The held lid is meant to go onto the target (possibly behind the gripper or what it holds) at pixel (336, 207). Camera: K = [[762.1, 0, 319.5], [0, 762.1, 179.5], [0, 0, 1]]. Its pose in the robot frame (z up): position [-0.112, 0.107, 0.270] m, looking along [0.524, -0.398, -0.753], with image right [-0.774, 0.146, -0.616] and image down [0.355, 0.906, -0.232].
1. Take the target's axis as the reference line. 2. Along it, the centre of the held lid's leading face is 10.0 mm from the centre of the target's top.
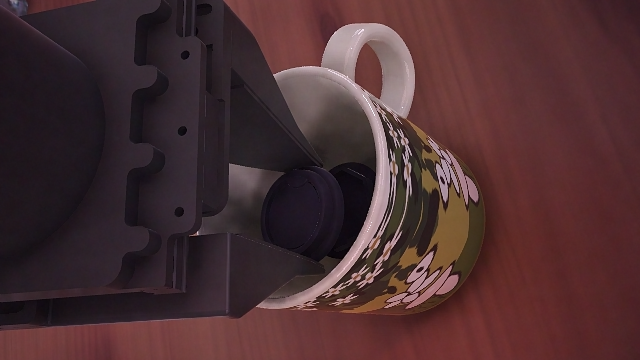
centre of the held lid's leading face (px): (305, 216)
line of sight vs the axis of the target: 39 degrees
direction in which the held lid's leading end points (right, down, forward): [0.67, 0.21, 0.72]
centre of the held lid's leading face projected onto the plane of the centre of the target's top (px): (322, 222)
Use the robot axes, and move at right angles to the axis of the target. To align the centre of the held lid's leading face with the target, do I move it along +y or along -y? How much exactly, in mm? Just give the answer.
-y, 3.0 mm
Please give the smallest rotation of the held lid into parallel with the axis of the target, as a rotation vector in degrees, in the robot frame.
[0, -4, 0]
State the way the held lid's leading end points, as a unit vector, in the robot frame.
[-0.07, 0.00, -1.00]
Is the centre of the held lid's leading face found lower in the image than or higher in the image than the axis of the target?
lower
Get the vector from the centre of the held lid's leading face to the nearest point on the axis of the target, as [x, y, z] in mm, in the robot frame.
[-7.1, -3.0, 0.0]
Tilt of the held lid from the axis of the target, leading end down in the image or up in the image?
up
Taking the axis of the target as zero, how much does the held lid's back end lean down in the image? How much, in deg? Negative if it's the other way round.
2
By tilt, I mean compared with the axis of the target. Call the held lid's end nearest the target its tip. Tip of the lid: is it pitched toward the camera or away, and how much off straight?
Toward, 3°
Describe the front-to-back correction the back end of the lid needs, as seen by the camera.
Leaning toward the camera
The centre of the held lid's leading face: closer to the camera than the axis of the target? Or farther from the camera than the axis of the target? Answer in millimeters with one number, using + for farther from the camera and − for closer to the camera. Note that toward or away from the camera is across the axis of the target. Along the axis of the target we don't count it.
4.2
